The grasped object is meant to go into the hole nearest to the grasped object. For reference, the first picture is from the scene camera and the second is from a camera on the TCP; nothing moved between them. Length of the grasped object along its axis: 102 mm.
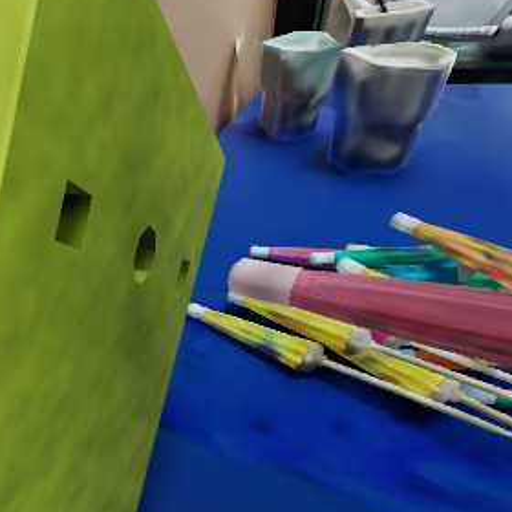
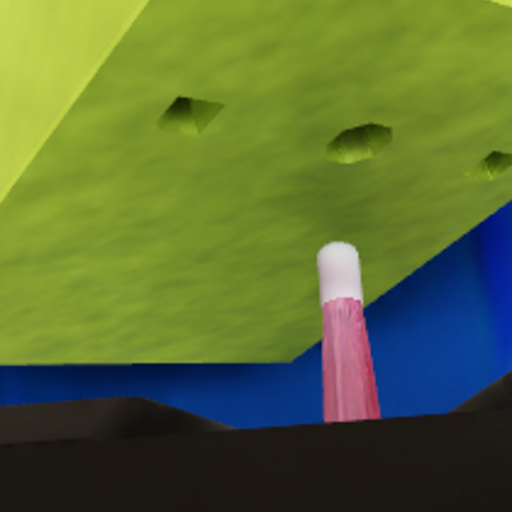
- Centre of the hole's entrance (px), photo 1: (145, 255)
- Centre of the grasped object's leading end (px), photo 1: (232, 275)
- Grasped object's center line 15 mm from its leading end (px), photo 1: (360, 300)
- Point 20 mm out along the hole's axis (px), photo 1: (275, 275)
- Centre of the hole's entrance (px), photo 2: (358, 143)
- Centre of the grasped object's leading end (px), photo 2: (337, 247)
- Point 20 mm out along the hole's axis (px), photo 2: (403, 275)
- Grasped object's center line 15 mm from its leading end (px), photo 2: (346, 358)
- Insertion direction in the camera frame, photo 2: [-0.26, -0.86, 0.44]
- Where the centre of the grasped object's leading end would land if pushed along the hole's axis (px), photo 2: (304, 143)
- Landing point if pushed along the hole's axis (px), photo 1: (126, 257)
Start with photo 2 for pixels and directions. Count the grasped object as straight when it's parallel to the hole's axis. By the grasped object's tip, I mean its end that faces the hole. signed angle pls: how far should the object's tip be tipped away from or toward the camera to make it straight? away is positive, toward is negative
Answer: -7°
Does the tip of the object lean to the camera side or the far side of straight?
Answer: It leans to the far side, by 7°.
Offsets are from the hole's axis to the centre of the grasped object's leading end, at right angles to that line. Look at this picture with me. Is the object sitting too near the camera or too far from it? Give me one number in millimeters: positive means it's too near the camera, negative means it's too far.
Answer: +4.6 mm
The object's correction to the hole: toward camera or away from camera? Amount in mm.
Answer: Away from camera, 4.6 mm.
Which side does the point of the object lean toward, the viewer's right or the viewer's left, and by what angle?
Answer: The viewer's right, 10°
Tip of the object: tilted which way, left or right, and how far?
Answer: 10° to the right
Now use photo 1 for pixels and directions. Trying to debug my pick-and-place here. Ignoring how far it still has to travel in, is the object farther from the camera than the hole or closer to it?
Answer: Closer
